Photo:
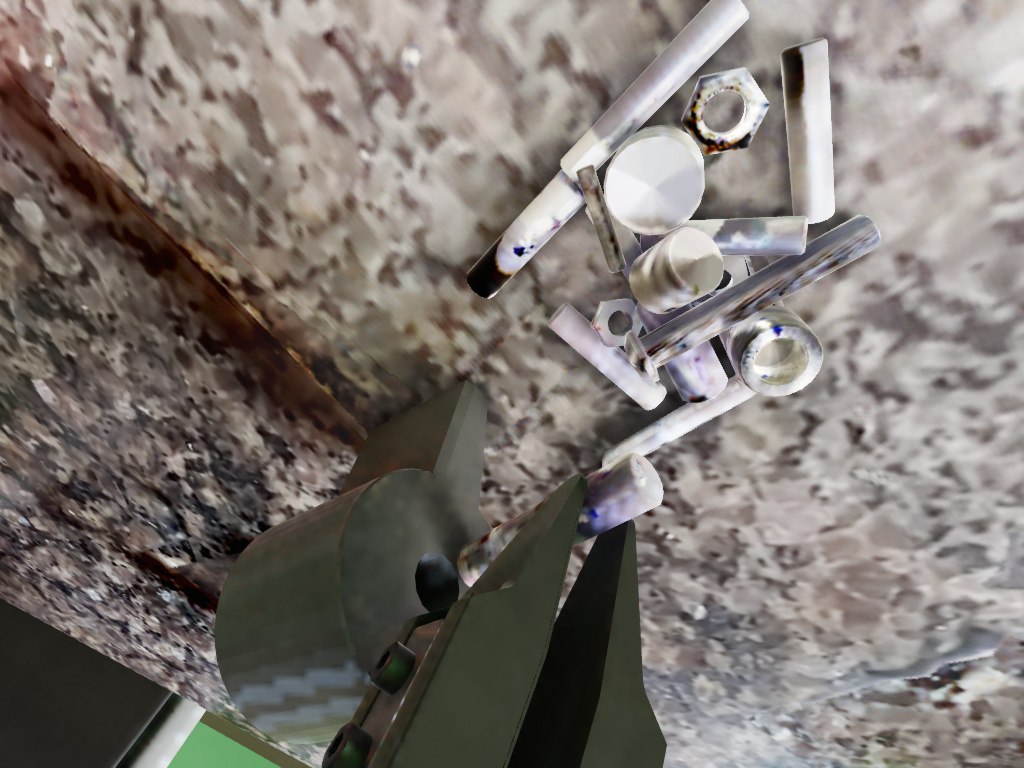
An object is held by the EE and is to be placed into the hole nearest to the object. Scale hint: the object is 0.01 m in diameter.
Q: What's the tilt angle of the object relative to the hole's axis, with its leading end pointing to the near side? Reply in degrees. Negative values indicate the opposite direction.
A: -5.7
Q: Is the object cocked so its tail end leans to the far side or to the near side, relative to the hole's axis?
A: near side
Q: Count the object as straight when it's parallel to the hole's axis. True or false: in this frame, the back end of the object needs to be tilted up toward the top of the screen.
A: False
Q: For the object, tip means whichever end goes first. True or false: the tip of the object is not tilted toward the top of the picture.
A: True
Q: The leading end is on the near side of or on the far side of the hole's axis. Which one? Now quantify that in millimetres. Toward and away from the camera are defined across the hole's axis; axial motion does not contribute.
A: far side, 9.7 mm
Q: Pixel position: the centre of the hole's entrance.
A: (437, 583)
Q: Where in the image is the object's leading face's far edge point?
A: (488, 563)
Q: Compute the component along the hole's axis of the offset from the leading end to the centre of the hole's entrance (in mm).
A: 1.6 mm
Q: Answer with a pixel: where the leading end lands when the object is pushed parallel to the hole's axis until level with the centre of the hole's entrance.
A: (467, 570)
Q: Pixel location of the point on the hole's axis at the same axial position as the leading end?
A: (443, 581)
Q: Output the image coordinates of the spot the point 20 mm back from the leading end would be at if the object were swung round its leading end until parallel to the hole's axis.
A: (552, 543)
